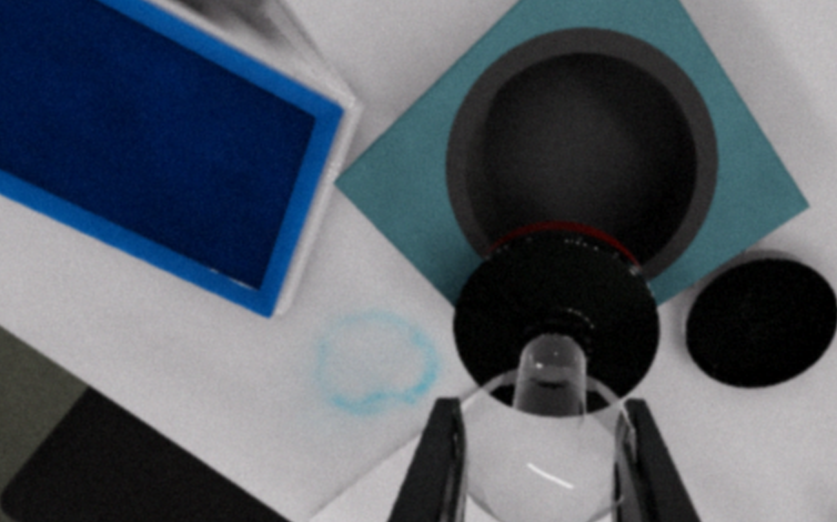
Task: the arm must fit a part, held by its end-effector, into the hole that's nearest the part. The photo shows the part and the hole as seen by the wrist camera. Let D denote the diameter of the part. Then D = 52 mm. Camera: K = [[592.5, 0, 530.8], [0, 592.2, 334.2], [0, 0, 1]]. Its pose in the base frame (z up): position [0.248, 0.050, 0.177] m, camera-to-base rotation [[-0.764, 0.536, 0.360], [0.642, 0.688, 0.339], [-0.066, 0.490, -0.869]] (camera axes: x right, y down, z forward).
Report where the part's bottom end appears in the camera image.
(557, 306)

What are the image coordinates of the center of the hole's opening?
(579, 179)

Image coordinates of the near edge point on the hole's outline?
(584, 52)

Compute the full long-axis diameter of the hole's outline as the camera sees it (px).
234 px

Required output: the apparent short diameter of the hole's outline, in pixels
228 px

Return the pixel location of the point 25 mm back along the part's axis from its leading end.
(553, 355)

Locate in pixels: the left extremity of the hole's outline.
(465, 177)

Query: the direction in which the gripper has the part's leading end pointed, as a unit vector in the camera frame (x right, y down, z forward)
[0.08, -0.50, 0.86]

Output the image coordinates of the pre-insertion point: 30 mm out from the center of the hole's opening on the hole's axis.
(580, 217)

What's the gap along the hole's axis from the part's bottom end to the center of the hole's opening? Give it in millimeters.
Hard to tell when looking along the axis: roughly 0 to 7 mm. A side view would help.

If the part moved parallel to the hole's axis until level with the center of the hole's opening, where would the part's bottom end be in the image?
(557, 300)

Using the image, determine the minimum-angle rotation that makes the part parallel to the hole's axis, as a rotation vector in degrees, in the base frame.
[0, -1, 0]

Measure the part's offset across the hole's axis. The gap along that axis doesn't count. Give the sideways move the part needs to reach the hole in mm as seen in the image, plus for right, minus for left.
+4.6 mm

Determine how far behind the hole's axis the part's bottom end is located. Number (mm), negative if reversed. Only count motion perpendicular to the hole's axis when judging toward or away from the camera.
34.1

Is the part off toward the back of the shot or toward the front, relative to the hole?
Toward the back

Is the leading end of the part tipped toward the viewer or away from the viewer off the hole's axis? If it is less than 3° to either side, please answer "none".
none

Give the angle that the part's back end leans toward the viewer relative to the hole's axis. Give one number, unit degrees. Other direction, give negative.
-0.8

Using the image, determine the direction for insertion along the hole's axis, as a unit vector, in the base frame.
[0.00, 0.00, -1.00]

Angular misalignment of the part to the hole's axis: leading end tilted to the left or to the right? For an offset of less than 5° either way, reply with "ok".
ok

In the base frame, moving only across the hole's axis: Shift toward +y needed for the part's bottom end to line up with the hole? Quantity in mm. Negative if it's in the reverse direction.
-23.1

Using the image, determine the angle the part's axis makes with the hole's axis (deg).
1.1°
